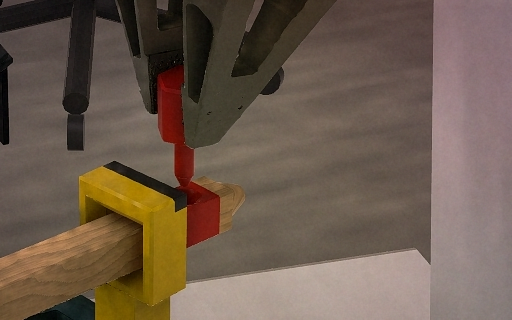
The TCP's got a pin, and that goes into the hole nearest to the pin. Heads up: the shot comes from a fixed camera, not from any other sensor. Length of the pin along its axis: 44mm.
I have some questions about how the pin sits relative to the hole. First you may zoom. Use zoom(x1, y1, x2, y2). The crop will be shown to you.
zoom(120, 110, 240, 230)
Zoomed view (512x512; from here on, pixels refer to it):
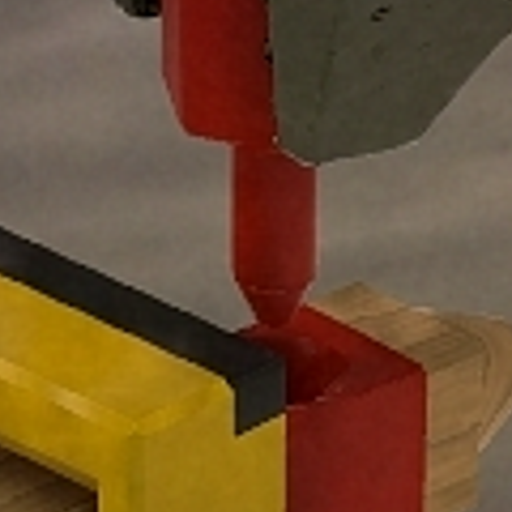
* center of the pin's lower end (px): (274, 318)
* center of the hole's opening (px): (273, 370)
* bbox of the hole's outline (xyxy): [203, 337, 342, 403]
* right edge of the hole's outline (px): (343, 371)
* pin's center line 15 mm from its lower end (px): (274, 167)
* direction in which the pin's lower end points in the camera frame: [-0.02, 0.82, 0.57]
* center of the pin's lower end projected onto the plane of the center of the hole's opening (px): (273, 386)
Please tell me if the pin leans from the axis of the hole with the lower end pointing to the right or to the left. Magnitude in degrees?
right, 1°
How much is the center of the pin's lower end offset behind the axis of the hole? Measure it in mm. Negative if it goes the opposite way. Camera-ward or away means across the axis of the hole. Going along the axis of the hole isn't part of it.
-2.8
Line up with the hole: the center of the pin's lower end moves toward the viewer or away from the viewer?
away
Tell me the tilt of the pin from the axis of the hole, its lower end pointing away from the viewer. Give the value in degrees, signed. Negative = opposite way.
8
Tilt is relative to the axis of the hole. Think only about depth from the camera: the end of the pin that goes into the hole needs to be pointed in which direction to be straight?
Toward the camera
